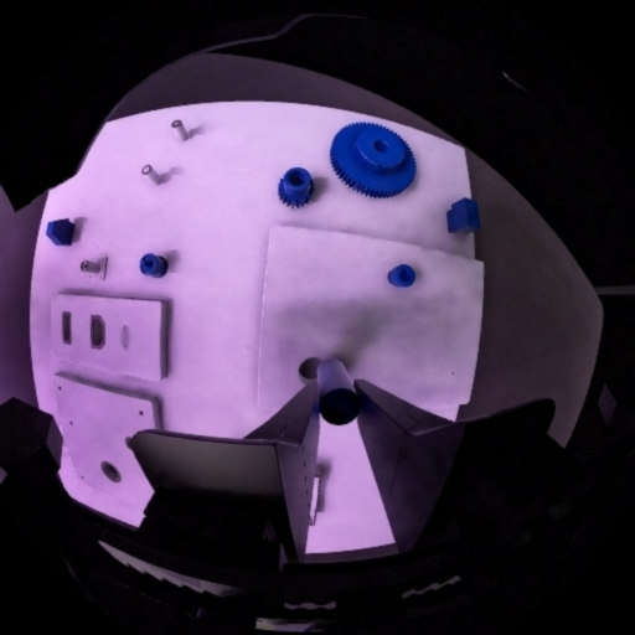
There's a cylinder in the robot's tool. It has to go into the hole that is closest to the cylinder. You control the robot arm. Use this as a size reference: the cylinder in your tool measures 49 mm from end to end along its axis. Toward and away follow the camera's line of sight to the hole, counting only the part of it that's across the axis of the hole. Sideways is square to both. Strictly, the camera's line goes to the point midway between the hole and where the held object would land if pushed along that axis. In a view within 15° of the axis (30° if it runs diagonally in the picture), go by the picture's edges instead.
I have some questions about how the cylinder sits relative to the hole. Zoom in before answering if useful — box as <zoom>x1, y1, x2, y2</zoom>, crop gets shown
<zoom>280, 310, 410, 440</zoom>
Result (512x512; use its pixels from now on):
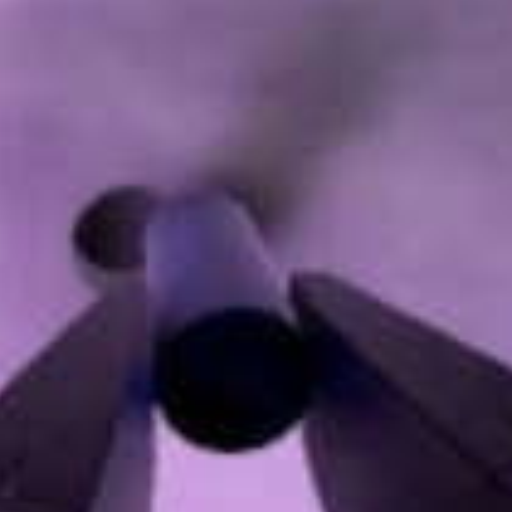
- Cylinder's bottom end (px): (200, 242)
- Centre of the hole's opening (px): (130, 243)
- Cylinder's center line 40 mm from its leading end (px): (226, 346)
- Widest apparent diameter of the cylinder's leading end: 110 px
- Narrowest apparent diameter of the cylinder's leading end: 104 px
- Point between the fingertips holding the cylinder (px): (208, 321)
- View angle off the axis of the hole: 16 deg
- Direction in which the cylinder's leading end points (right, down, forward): [-0.01, -0.06, 1.00]
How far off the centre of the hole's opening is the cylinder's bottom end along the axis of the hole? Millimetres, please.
Unclear at this size: roughly 0 to 14 mm. A closer look would settle it.
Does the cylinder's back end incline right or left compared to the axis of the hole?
Left
